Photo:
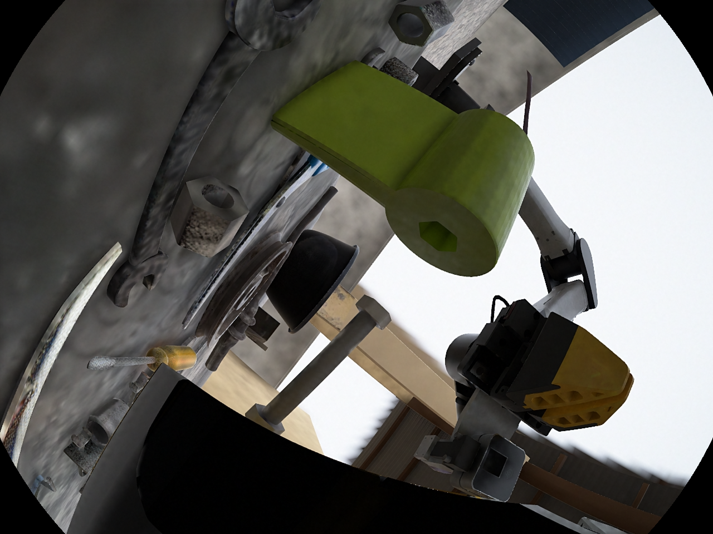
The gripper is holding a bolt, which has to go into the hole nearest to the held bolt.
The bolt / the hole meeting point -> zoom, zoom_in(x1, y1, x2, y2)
zoom_in(230, 160, 510, 440)
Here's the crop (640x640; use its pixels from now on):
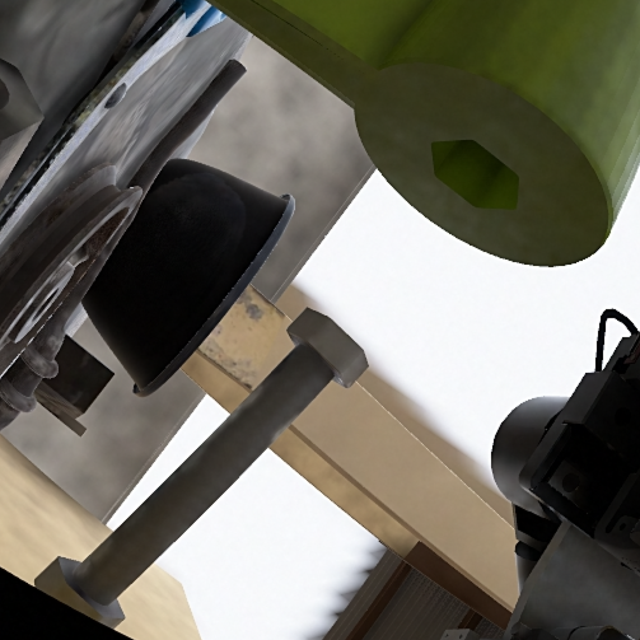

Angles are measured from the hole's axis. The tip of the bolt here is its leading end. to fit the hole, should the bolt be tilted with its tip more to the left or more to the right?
left

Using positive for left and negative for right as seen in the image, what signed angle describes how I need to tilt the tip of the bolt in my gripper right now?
7°

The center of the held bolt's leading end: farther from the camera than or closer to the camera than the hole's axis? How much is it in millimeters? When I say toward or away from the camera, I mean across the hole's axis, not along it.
farther, 2.1 mm
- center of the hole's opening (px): (474, 176)
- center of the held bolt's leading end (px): (337, 337)
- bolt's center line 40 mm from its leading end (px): (115, 564)
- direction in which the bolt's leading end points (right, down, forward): [0.68, -0.68, 0.27]
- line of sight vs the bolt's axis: 78°
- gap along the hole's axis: 29.1 mm
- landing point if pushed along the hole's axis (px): (451, 170)
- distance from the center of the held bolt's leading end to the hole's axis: 3.8 mm
